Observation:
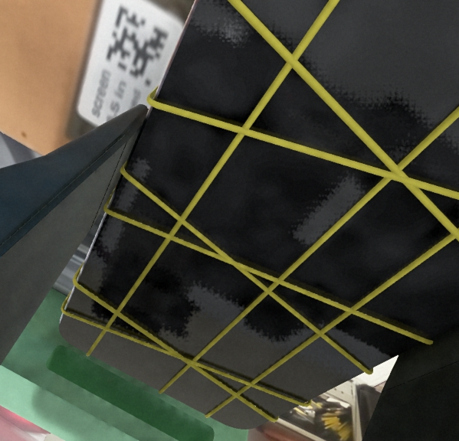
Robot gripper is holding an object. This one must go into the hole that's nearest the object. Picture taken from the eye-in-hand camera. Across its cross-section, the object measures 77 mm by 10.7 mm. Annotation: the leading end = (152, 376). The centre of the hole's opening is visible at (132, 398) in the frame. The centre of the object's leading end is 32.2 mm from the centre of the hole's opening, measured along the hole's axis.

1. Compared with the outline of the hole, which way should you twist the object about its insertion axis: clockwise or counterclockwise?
Twist it clockwise.

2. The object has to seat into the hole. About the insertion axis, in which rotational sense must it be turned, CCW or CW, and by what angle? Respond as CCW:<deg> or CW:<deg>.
CW:2

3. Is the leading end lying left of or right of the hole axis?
Left

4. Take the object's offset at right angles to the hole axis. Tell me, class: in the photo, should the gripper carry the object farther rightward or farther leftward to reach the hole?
It should carry it farther rightward.

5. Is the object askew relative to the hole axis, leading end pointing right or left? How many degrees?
Left, 1°

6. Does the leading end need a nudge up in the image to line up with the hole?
Yes

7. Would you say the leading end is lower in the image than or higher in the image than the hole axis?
Lower

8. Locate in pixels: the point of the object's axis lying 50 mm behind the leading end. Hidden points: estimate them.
(221, 306)

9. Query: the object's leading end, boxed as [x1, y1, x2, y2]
[70, 330, 229, 422]

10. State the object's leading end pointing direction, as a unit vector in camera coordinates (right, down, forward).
[-0.39, 0.65, 0.65]

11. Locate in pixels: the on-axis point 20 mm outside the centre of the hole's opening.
(148, 381)

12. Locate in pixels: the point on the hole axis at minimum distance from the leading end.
(159, 370)

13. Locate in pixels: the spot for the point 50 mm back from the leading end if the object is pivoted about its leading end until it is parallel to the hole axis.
(217, 307)

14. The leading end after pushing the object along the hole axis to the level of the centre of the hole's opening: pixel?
(125, 405)
